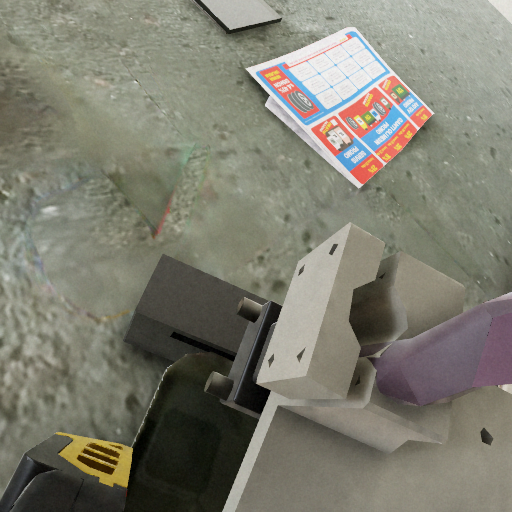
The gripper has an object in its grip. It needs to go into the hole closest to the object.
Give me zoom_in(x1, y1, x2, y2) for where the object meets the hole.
zoom_in(110, 272, 350, 512)
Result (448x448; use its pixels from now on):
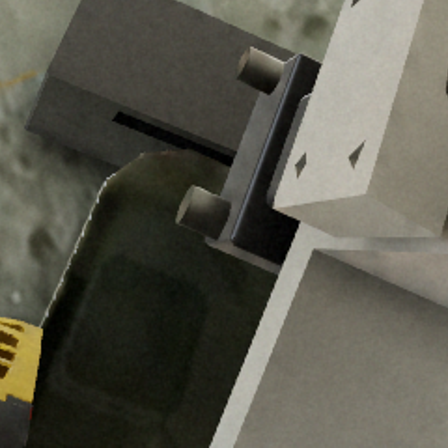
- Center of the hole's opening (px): (211, 155)
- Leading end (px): (229, 168)
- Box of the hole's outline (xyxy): [111, 111, 309, 195]
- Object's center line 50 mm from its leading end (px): (161, 382)
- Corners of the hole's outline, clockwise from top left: (118, 111), (309, 188), (296, 195), (111, 120)
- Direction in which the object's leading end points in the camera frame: [0.26, -0.78, 0.57]
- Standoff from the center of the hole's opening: 2.0 mm
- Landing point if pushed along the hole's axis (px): (231, 161)
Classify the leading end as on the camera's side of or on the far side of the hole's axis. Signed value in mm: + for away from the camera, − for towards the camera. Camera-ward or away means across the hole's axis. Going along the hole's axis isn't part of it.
+0.2
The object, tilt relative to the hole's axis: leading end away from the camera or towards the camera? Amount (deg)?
Towards, 1°
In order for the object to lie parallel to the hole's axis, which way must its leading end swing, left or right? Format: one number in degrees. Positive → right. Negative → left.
-1
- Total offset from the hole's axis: 5.4 mm
